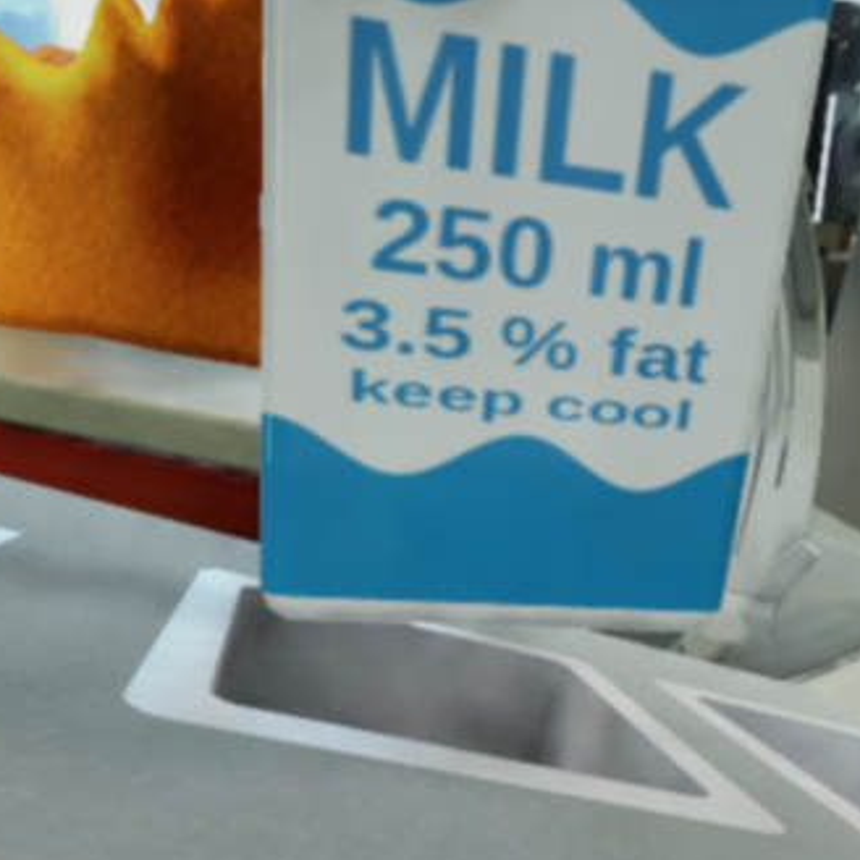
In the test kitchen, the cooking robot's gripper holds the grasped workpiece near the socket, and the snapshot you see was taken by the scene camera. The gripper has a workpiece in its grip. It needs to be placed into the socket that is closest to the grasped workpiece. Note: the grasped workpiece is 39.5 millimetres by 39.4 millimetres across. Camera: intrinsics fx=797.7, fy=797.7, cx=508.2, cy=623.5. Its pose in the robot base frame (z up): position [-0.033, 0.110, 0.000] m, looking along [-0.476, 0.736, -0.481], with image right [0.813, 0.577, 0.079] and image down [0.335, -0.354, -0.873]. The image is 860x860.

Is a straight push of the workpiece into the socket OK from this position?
Not yet. Swing the workpiece's tail end 12° right and 8° to the far side, pivoting on its leading end. Twist it 3° counterclockwise, as seen from its tail end. Then slide it straight in.
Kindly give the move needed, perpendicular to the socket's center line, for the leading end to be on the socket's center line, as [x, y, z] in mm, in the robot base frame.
[-0.1, 0.4, -0.2]
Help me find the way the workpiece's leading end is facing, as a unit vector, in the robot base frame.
[0.09, -0.17, -0.98]
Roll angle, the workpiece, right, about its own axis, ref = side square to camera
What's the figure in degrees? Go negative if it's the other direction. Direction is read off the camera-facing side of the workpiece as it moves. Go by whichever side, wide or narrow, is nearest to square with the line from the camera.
9
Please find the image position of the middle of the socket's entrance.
(442, 674)
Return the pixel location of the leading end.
(471, 574)
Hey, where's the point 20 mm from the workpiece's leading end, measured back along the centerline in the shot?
(488, 376)
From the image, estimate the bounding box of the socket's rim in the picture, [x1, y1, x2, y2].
[205, 582, 722, 802]
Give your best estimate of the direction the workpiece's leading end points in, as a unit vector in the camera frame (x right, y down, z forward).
[-0.10, 0.95, 0.30]
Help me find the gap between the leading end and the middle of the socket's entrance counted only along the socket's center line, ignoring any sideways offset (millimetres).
11
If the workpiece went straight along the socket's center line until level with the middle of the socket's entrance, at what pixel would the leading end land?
(441, 675)
